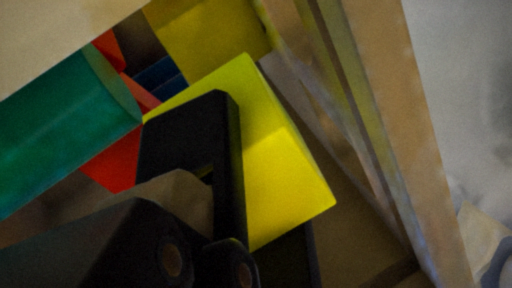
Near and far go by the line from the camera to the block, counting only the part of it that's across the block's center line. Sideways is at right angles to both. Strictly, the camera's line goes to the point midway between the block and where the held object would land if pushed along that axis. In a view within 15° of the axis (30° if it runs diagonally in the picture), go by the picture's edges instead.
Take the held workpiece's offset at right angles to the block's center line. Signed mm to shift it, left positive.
-10.9 mm
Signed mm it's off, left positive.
10.9 mm
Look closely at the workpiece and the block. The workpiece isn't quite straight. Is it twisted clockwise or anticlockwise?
anticlockwise
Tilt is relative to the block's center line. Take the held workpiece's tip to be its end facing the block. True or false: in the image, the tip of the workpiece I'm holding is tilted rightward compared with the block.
True
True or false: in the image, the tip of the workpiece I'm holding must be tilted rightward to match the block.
False
